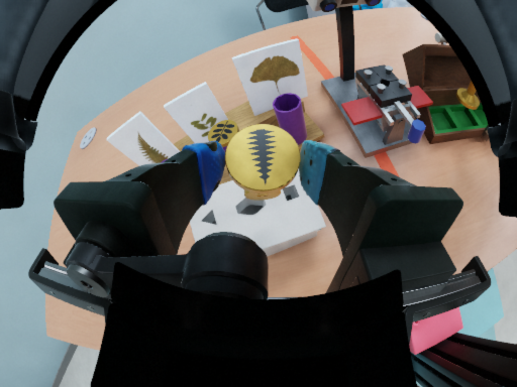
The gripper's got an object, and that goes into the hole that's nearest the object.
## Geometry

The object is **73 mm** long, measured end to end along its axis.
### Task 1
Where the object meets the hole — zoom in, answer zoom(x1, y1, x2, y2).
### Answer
zoom(220, 150, 330, 260)
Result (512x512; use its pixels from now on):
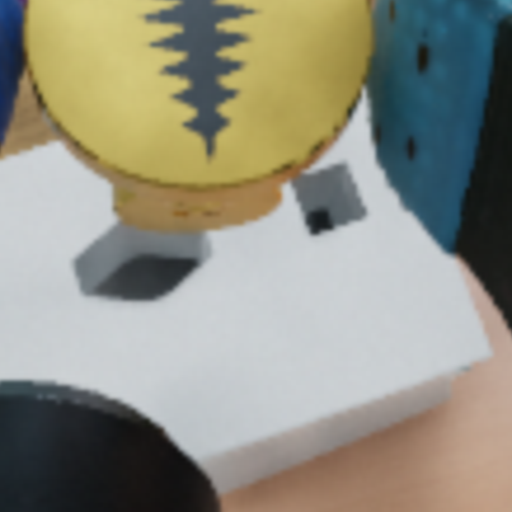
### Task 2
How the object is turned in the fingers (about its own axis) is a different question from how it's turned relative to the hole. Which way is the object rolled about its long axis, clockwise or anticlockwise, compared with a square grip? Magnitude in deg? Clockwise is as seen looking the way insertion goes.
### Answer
5 degrees anticlockwise
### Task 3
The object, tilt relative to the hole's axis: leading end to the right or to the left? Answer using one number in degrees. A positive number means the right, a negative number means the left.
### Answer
1
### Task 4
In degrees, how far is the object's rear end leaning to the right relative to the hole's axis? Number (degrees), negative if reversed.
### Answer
-1
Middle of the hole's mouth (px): x=142, y=257
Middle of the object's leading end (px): x=196, y=211
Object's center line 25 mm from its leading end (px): x=196, y=164
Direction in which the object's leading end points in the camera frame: [0.01, 0.30, 0.95]
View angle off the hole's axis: 15 degrees
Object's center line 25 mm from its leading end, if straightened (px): x=199, y=164
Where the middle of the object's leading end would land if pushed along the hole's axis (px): x=193, y=259
